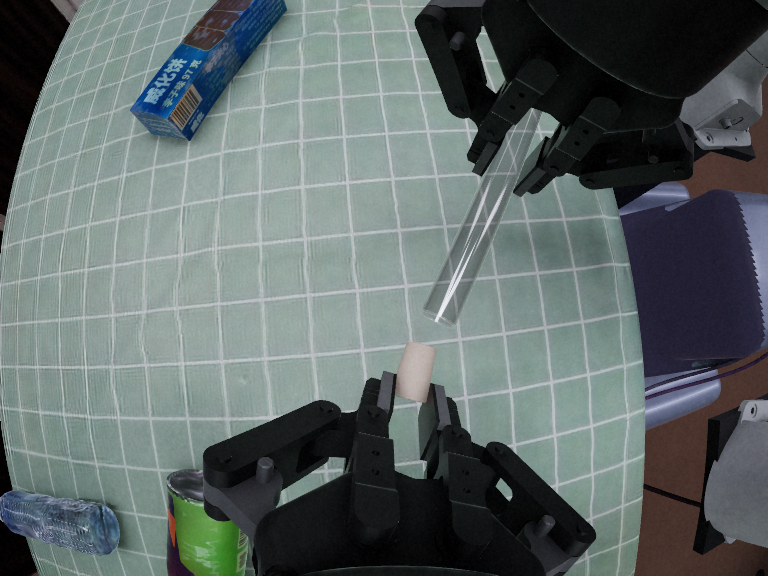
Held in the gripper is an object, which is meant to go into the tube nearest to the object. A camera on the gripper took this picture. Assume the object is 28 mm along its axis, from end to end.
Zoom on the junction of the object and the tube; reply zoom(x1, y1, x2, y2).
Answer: zoom(360, 300, 490, 430)
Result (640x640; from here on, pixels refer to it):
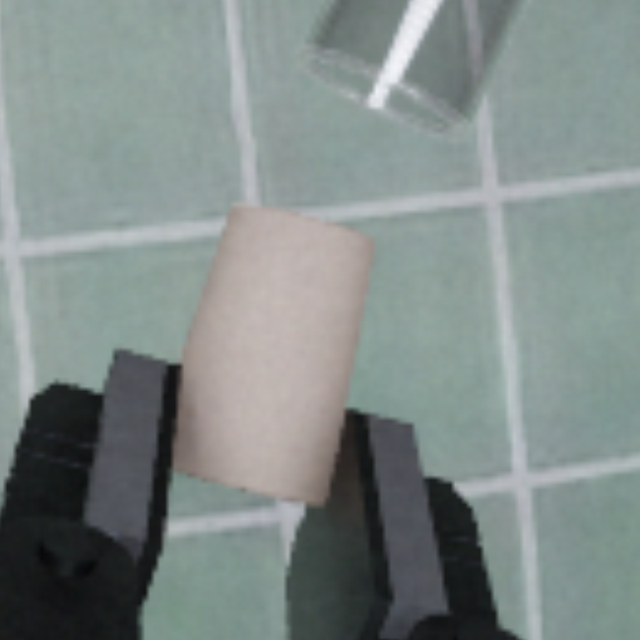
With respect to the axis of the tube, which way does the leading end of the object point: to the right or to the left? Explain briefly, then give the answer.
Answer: Leading end at (304, 222)
20 mm back along its center line: (255, 410)
If it were straight, that would be at (218, 397)
The difference has a component of 38.8 px to the right
At about 9.82 px/mm, that's 38.8 / 9.82 = 4.0 mm
Its rear end leans asin(4.0 / 20) = 12° that way, so its leading end points to the left
So: Left
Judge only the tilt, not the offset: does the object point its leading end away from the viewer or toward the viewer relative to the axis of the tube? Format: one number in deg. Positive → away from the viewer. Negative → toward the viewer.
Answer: 1
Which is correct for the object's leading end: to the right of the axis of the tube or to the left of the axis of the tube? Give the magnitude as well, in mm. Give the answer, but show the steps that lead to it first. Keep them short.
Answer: Leading end at (304, 222), tube at (379, 99)
Gap along the axis ≈ 14.2 mm
Pushed straight in, it lands at (363, 98)
Its miss has a component of 14.6 px to the left
Scale that way ≈ 9.71 px/mm
Offset = 14.6 / 9.71 = 1.5 mm
So: 1.5 mm left
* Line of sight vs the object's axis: 84°
